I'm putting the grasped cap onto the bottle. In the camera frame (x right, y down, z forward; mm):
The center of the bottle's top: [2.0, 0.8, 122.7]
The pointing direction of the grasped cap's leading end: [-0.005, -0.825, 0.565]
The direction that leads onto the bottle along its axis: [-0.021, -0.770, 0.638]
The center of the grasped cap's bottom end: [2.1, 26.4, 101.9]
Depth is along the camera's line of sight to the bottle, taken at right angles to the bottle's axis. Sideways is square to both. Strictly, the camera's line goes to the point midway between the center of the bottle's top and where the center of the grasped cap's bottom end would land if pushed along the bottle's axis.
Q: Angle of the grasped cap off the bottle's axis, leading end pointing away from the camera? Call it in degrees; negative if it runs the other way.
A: -5
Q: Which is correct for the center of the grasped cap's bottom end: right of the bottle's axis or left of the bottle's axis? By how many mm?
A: 1 mm left
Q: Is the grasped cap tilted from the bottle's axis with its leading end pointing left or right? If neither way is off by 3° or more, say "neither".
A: neither
